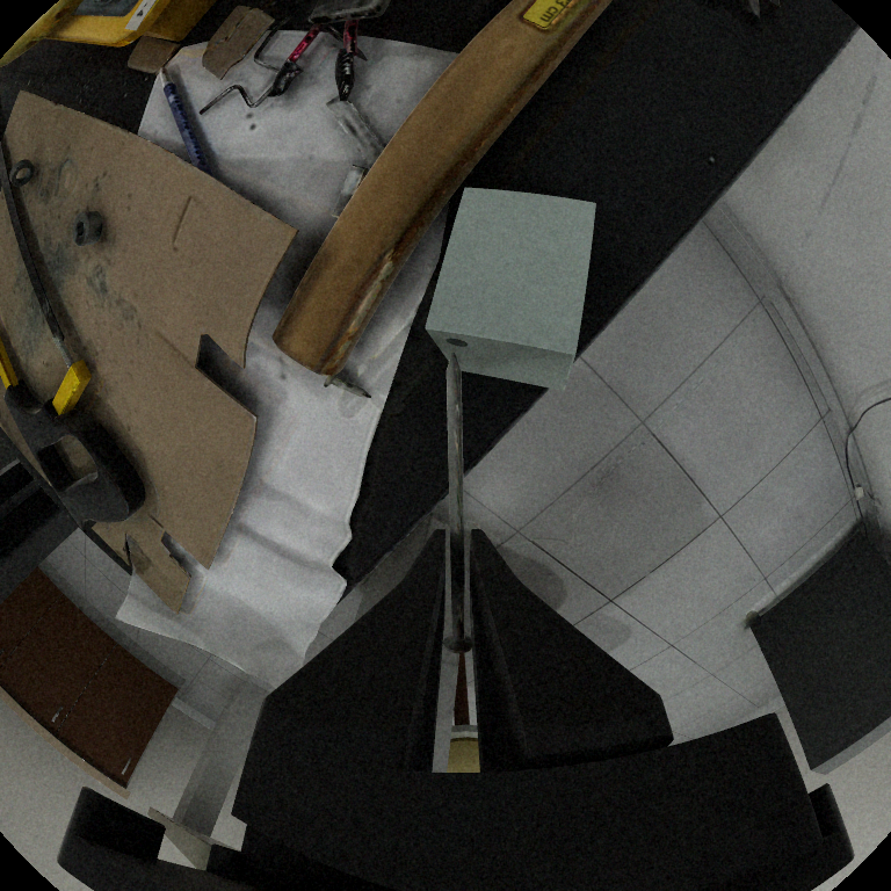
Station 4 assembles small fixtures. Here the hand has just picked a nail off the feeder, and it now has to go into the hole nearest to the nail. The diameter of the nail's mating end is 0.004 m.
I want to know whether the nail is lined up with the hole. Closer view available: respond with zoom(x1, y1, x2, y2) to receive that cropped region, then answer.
zoom(400, 300, 550, 450)
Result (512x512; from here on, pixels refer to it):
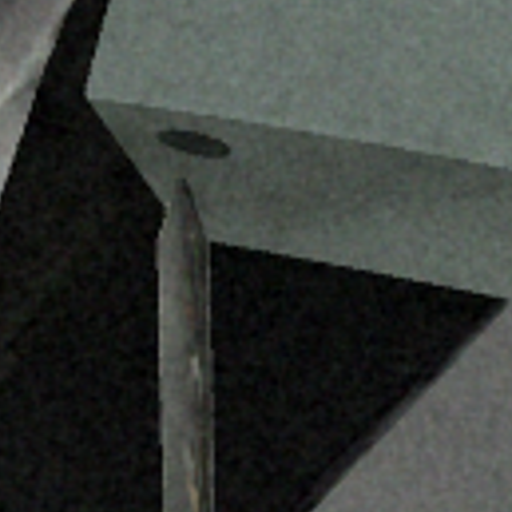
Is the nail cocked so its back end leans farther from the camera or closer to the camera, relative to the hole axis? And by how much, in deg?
7° farther
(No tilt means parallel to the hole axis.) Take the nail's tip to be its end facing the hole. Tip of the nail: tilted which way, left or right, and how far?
15° to the left
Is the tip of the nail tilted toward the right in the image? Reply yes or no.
no
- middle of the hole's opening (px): (194, 143)
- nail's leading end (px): (181, 178)
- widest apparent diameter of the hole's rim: 79 px
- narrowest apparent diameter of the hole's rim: 22 px
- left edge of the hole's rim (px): (155, 134)
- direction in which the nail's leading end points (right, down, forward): [-0.02, -1.00, -0.08]
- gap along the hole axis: 2.4 mm
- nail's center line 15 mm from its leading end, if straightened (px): (137, 359)
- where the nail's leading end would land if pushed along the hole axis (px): (188, 150)
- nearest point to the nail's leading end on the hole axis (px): (187, 172)
